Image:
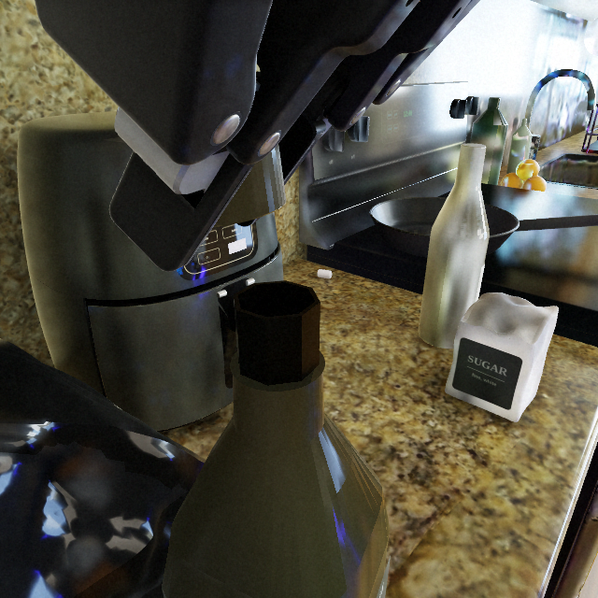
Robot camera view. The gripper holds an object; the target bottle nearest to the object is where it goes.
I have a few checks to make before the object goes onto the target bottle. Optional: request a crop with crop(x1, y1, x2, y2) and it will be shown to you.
crop(0, 90, 350, 440)
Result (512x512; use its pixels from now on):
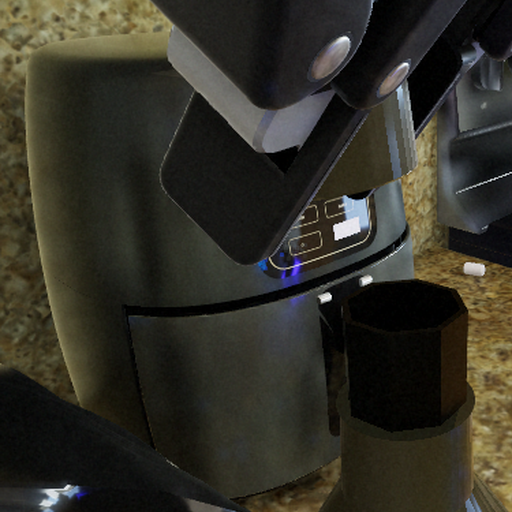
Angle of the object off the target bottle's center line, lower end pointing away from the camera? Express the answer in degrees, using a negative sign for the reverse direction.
-2
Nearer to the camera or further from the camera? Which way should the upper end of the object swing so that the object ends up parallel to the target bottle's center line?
nearer
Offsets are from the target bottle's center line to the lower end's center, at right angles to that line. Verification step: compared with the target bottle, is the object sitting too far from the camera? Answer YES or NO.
NO
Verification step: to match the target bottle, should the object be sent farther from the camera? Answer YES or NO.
YES
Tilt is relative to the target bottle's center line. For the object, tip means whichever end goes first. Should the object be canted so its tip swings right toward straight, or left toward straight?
Left
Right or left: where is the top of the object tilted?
left
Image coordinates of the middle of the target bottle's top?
[402, 304]
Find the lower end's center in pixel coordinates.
[327, 176]
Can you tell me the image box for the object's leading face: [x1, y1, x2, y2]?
[235, 153, 418, 204]
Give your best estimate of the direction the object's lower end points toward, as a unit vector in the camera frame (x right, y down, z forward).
[0.12, 0.90, 0.42]
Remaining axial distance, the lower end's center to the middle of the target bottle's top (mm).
29.2 mm
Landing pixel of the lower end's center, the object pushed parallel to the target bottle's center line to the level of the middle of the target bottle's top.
[338, 324]
